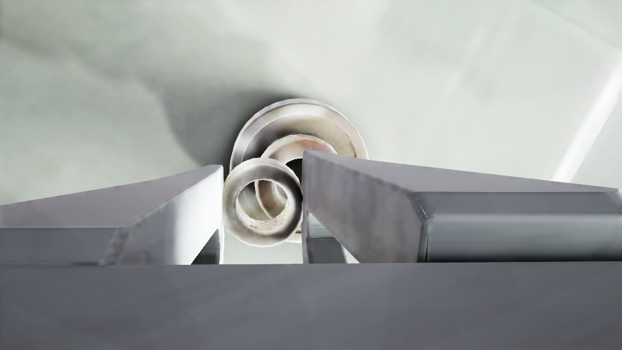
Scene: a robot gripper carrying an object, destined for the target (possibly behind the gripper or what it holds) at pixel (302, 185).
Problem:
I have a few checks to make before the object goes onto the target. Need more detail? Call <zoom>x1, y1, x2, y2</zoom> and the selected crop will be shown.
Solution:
<zoom>150, 10, 490, 350</zoom>
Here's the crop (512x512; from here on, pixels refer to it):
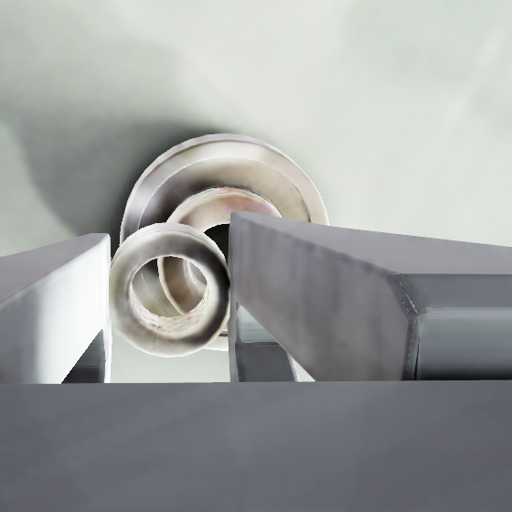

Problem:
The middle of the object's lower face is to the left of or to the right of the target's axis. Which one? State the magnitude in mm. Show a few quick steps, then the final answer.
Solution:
Leading end at (169, 280), target at (228, 264)
Gap along the axis ≈ 1.9 mm
Pushed straight on, it lands at (169, 277)
Its miss has a component of 59.6 px to the left
Scale that way ≈ 7.47 px/mm
Offset = 59.6 / 7.47 = 8.0 mm
Final answer: left, 8.0 mm

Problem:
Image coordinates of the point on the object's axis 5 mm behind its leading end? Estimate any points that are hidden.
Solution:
(169, 289)

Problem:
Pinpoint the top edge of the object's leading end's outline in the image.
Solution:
(168, 220)

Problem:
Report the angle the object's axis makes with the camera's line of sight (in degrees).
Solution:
13°

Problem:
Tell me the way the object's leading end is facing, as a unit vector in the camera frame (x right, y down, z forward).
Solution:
[-0.08, -0.19, 0.98]

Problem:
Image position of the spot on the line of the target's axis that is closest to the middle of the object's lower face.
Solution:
(229, 267)

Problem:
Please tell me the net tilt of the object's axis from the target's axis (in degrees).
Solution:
1°
